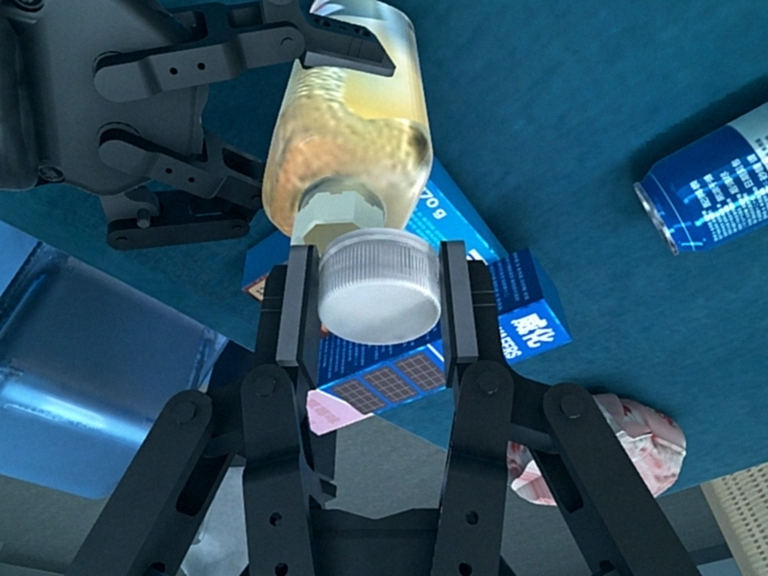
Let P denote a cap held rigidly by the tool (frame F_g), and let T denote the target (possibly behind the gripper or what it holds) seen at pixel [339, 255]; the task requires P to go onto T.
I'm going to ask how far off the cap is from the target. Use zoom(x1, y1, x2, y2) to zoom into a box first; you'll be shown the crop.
zoom(210, 100, 550, 440)
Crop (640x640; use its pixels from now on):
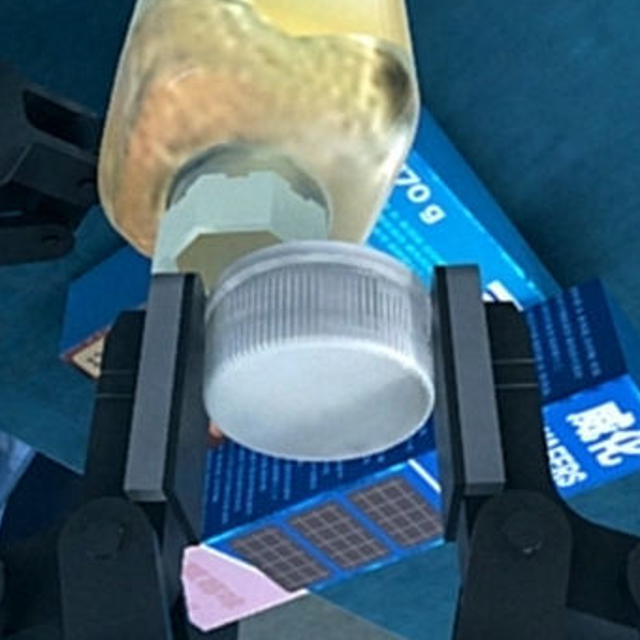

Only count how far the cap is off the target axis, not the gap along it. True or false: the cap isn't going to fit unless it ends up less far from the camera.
False

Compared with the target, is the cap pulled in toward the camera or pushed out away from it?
Pulled in

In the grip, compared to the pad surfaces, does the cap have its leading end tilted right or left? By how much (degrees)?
0°

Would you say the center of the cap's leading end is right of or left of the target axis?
Right

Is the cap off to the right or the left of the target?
It's off to the right.

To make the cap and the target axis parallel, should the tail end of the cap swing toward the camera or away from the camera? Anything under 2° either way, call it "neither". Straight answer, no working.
Toward

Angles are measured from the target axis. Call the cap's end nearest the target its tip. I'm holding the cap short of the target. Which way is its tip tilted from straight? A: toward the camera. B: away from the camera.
A
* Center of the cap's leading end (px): [318, 315]
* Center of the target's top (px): [243, 293]
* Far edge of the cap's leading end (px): [313, 378]
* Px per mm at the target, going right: 5.9
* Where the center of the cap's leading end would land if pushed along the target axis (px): [318, 285]
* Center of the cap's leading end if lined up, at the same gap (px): [241, 323]
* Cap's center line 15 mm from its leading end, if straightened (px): [319, 382]
